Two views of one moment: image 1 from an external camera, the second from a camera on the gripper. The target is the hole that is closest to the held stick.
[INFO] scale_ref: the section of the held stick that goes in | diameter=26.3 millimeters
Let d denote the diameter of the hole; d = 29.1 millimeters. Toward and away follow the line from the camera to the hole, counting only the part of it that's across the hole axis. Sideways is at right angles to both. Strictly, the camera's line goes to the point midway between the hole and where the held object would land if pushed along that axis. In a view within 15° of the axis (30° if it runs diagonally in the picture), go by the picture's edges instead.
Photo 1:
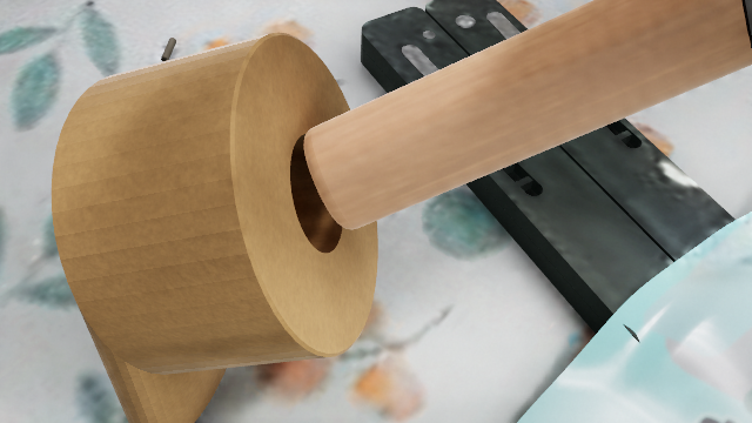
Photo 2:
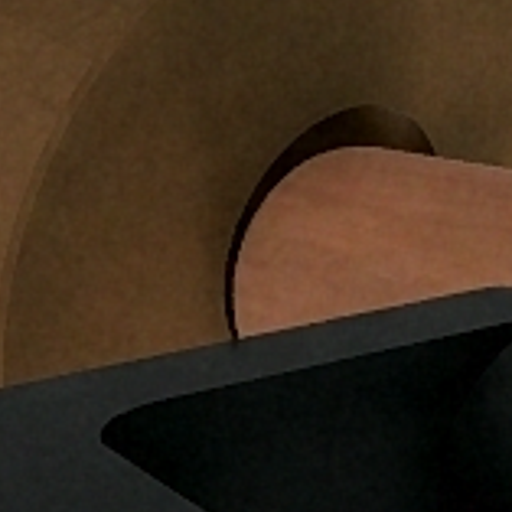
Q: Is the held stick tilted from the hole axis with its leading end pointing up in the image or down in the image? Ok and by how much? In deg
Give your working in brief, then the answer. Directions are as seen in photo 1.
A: Leading end at (324,182)
50 mm back along its center line: (522,96)
If it were straight, that would be at (533,143)
The difference has a component of 49.6 px up in the image
At about 4.53 px/mm, that's 49.6 / 4.53 = 10.9 mm
Its back end leans asin(10.9 / 50) = 13° that way, so its leading end points down in the image
Answer: down, 13°
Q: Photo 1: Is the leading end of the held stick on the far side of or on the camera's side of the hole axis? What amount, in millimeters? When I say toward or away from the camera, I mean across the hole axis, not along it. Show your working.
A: Photo 1: leading end at (324,182), hole at (318,193)
Photo 2: leading end at (336,275), hole at (338,242)
Let g be the gap along the axis, d the offset away from photo 1's camera, and s the offset downward in photo 1
s ≈ -2.2 mm
In photo 1 it looks 1.8 mm out along the axis: 0.91 g + 0.4 d = 1.8
In photo 2 it looks 2.9 mm across the axis (down is positive): -0.98 d - 0.19 s = 2.9
Solving: g = 3.1 mm, d = -2.5 mm
Answer: camera's side, 2.5 mm
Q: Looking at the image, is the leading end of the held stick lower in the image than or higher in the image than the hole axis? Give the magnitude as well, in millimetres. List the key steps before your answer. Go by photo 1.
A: Leading end at (324,182), hole at (318,193)
Gap along the axis ≈ 3.1 mm
Pushed straight in, it lands at (312,185)
Its miss has a component of 9.1 px up in the image
Scale that way ≈ 4.18 px/mm
Offset = 9.1 / 4.18 = 2.2 mm
Answer: higher, 2.2 mm
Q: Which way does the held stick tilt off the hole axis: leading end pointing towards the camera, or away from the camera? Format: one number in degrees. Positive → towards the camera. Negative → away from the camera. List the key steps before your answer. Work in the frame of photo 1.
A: If it were straight, the held stick would be seen about 67° from end-on
It's seen about 78° from end-on
Its back end leans 78 - 67 = 11° away from the camera, so its leading end points towards the camera
Answer: +11
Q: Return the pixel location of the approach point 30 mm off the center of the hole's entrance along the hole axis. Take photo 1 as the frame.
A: (436,171)
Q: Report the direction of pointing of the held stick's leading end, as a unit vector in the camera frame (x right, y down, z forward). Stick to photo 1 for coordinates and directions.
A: [-0.91, 0.38, 0.16]
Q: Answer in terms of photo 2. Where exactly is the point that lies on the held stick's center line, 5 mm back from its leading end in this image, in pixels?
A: (365,282)
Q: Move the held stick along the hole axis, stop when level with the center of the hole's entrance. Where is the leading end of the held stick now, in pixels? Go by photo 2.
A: (315,263)
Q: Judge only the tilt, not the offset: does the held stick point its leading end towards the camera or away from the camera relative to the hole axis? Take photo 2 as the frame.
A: away
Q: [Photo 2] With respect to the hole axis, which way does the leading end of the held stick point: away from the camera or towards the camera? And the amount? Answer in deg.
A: away, 15°
